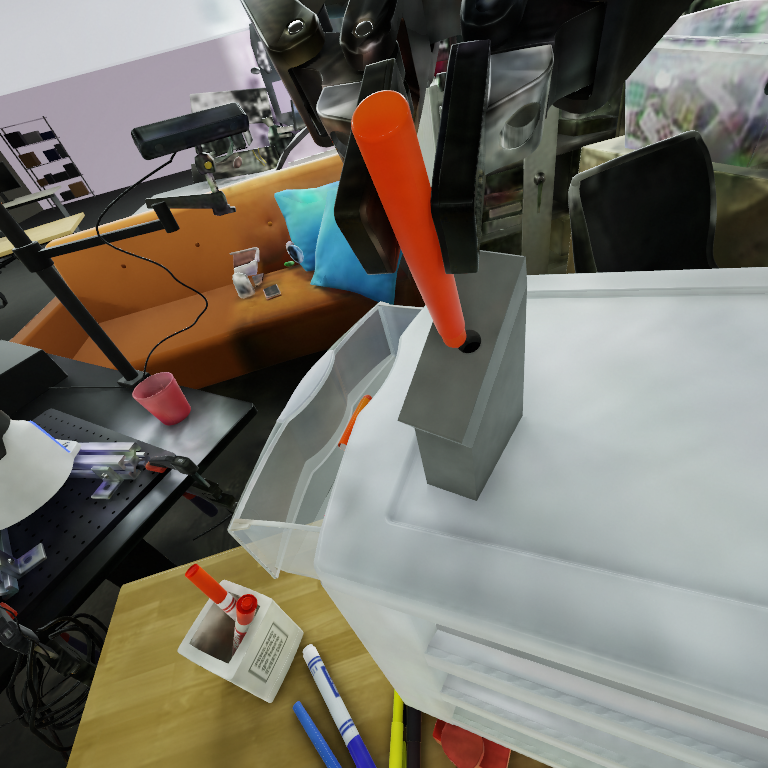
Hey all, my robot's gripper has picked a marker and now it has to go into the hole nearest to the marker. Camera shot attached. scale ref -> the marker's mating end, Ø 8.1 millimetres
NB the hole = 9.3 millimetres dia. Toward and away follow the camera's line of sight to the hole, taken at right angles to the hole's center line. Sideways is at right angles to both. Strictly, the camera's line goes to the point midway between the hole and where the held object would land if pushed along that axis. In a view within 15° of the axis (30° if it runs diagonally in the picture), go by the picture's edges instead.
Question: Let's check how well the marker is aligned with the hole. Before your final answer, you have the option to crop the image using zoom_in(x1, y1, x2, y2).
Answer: zoom_in(410, 300, 510, 400)
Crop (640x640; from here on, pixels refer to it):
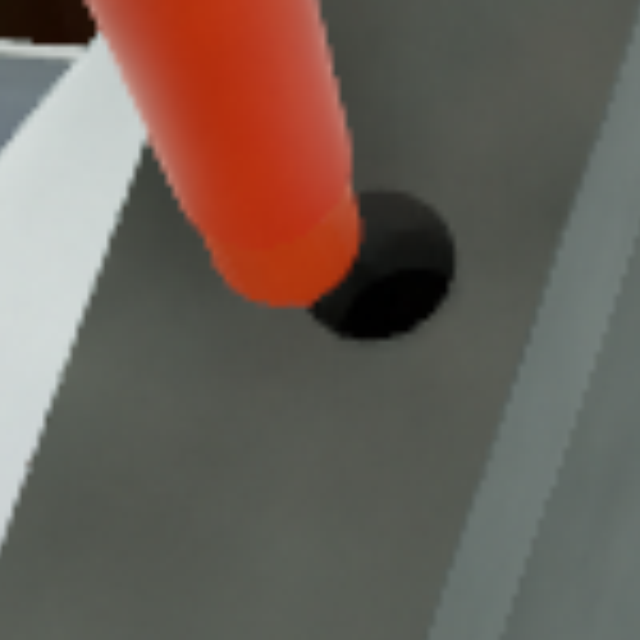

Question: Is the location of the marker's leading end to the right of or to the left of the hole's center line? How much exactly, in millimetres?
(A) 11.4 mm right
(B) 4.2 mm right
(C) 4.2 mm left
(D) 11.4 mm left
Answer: C

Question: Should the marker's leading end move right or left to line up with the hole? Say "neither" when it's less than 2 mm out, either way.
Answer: right

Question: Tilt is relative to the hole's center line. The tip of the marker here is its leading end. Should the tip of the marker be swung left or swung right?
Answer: It should be swung right.
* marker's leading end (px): (304, 292)
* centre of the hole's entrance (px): (374, 264)
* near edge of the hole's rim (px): (411, 330)
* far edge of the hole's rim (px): (338, 200)
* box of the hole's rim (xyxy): [295, 189, 455, 340]
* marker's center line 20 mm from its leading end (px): (260, 163)
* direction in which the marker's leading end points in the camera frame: [0.29, 0.23, 0.93]
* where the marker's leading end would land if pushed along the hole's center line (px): (308, 298)
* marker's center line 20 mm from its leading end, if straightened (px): (230, 168)
